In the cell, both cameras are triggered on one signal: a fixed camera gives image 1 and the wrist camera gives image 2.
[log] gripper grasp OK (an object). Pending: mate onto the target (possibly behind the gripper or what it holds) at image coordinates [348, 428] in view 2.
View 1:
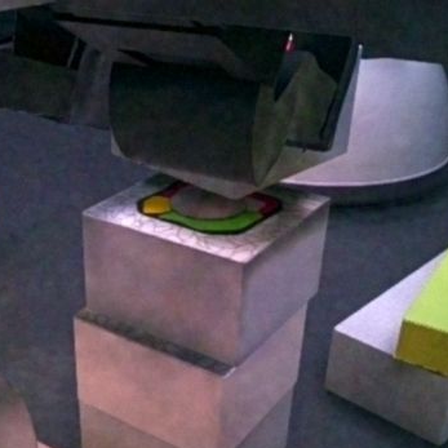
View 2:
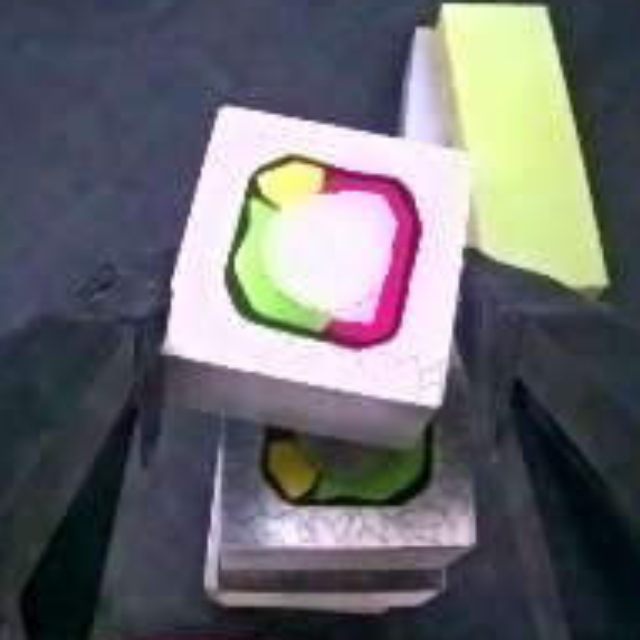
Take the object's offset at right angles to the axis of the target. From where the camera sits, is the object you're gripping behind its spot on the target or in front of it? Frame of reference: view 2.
Behind

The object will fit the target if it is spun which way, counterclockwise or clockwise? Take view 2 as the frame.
counterclockwise

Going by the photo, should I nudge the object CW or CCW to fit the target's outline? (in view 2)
Nudge it 11° CCW.

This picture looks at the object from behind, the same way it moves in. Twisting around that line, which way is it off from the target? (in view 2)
Clockwise.

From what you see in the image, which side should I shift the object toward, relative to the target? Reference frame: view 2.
The right
